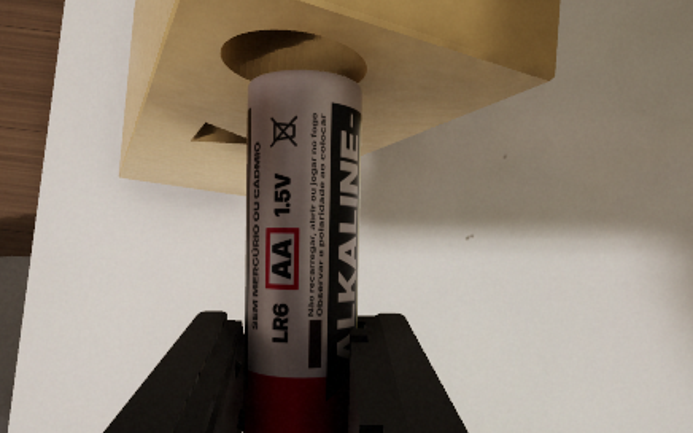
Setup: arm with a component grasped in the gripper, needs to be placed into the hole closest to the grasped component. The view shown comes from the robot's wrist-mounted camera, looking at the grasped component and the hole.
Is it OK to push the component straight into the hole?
No. Tilt the component's back end 4 deg left and 3 deg to the near side, pivoting on its leading end. Shift the component 1.5 mm left. Then guide it straight in.
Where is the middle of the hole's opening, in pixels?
[294, 65]
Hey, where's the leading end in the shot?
[305, 85]
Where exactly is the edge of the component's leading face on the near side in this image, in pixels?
[307, 65]
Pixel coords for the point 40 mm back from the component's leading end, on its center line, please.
[300, 407]
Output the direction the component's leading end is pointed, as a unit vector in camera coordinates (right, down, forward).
[0.02, -1.00, -0.03]
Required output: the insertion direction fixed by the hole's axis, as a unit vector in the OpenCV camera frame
[0.08, -1.00, 0.03]
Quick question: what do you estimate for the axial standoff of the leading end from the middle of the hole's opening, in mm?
2.4 mm
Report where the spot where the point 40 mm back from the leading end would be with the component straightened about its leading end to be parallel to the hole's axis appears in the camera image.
[277, 412]
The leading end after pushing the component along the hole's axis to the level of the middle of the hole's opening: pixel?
[306, 66]
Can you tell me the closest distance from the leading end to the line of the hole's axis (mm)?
1.5 mm
